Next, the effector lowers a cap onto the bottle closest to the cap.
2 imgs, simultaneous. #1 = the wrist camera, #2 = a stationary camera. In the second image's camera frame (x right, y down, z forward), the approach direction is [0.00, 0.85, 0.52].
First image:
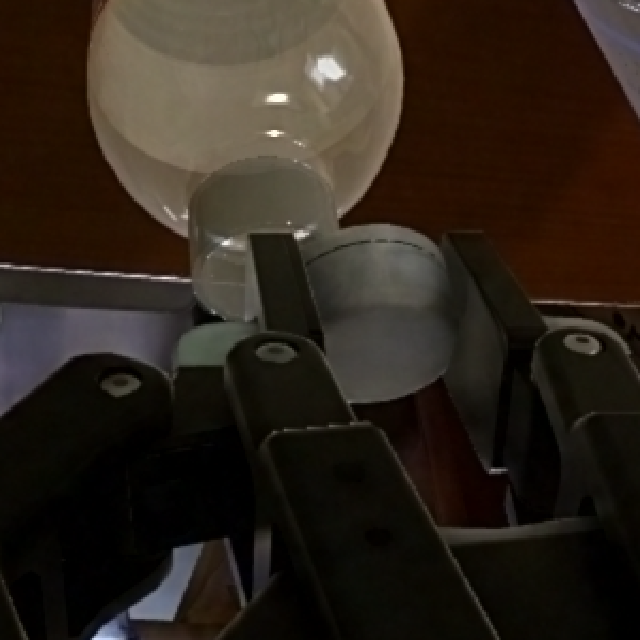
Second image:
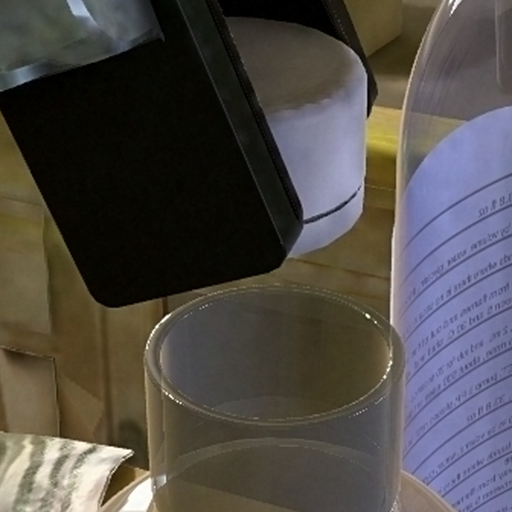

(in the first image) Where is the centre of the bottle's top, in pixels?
(269, 276)
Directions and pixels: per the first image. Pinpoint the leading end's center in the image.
(362, 280)
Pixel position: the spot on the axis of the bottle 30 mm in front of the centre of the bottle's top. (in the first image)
(287, 425)
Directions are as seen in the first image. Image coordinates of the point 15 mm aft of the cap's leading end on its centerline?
(377, 356)
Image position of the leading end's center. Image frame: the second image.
(236, 200)
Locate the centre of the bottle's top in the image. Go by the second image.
(274, 350)
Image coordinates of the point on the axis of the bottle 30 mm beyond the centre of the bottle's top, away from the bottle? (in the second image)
(274, 64)
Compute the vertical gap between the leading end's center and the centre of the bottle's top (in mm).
8.5 mm
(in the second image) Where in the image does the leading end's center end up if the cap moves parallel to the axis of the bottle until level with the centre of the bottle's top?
(237, 272)
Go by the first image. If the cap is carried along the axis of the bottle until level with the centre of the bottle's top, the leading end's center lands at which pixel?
(354, 242)
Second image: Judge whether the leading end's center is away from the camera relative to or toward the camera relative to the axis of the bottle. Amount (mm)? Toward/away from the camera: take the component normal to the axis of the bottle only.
away, 15.2 mm
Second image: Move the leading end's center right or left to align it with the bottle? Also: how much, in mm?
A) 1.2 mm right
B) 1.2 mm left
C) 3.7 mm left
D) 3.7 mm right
D
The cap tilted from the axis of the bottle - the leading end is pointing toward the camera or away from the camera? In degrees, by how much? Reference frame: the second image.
0°
